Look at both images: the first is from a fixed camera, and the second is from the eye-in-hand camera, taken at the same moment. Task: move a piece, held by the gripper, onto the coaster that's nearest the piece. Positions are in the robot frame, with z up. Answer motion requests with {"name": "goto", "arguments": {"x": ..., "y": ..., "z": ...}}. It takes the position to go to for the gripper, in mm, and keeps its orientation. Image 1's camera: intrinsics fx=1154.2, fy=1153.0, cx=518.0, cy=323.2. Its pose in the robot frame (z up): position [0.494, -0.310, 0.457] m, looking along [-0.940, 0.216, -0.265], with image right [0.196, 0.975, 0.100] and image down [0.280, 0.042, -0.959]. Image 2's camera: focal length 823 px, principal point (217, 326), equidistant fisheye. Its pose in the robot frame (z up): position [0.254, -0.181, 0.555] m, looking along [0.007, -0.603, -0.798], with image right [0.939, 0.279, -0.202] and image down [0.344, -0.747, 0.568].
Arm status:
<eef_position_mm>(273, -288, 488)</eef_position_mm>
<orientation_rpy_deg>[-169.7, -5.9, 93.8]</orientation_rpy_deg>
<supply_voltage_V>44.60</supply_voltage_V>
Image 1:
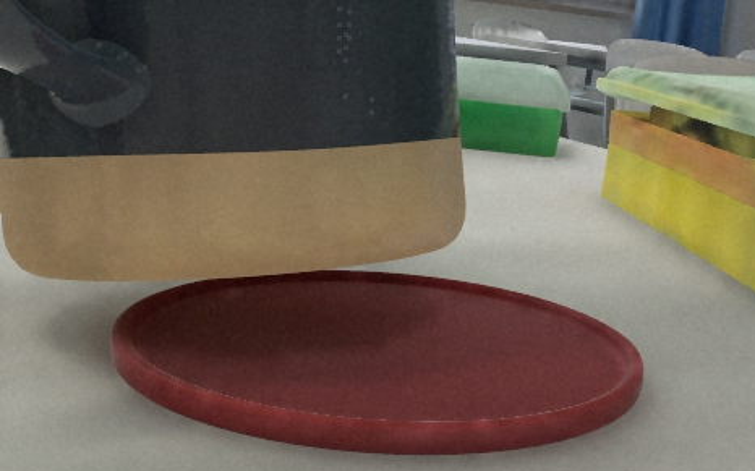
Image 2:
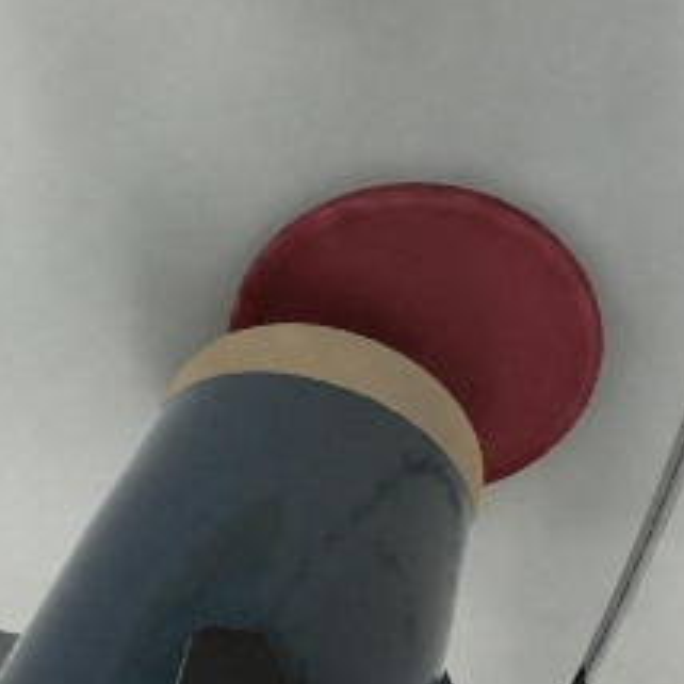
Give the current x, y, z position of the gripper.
(273, -288, 488)
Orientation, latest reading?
[-169.7, -5.9, 93.8]
